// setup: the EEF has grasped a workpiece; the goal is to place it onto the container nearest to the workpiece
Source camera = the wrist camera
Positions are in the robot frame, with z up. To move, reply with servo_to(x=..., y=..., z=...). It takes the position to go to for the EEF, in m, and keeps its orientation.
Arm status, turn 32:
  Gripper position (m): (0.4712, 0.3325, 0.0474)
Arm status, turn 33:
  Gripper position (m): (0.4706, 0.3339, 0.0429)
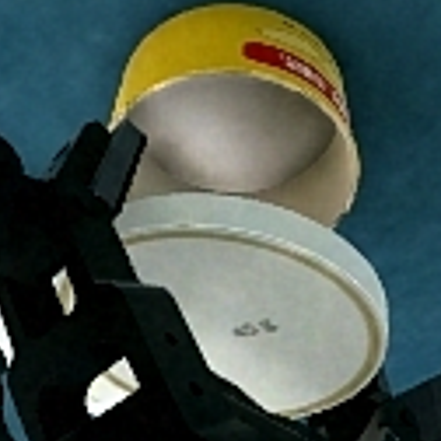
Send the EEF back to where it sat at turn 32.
servo_to(x=0.4712, y=0.3325, z=0.0474)
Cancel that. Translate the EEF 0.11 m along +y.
servo_to(x=0.4706, y=0.4439, z=0.0429)
